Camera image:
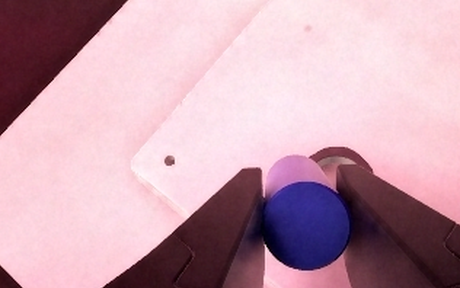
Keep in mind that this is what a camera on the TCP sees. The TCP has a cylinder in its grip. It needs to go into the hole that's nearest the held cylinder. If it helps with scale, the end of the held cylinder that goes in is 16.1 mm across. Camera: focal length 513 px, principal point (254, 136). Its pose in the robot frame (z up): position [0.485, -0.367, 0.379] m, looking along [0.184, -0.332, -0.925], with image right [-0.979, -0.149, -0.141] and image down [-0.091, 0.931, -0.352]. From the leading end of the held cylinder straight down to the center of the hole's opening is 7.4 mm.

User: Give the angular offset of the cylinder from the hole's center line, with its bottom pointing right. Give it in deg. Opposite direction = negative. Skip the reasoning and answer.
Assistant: -3

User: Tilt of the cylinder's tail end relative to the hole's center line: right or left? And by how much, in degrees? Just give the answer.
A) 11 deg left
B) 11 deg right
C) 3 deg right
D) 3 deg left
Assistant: C

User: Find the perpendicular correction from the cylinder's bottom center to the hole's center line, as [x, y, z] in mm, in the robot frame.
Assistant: [-10.7, -3.3, 0.0]

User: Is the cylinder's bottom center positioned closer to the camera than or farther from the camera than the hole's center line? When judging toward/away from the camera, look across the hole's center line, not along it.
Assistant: closer

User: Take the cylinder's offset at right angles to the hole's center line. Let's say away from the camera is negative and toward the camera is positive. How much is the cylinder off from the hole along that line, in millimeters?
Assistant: +0.9 mm

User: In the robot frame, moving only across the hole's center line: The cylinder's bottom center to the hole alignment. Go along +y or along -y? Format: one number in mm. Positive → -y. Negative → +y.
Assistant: 3.3

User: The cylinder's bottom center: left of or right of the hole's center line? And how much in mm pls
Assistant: 11.1 mm left

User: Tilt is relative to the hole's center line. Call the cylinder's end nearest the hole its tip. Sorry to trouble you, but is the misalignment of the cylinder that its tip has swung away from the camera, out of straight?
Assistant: Yes

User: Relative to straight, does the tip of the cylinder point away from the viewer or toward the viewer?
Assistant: away

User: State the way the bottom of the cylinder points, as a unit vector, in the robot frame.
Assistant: [0.15, -0.39, -0.91]

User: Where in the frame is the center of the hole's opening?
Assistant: (335, 183)

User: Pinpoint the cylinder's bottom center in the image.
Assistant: (295, 183)

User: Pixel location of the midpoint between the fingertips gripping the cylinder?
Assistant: (292, 189)

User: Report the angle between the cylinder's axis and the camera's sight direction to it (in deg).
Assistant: 9

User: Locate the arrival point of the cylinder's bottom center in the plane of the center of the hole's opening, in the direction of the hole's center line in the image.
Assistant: (297, 190)

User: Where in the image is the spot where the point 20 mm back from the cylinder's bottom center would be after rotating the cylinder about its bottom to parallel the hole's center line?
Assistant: (289, 161)
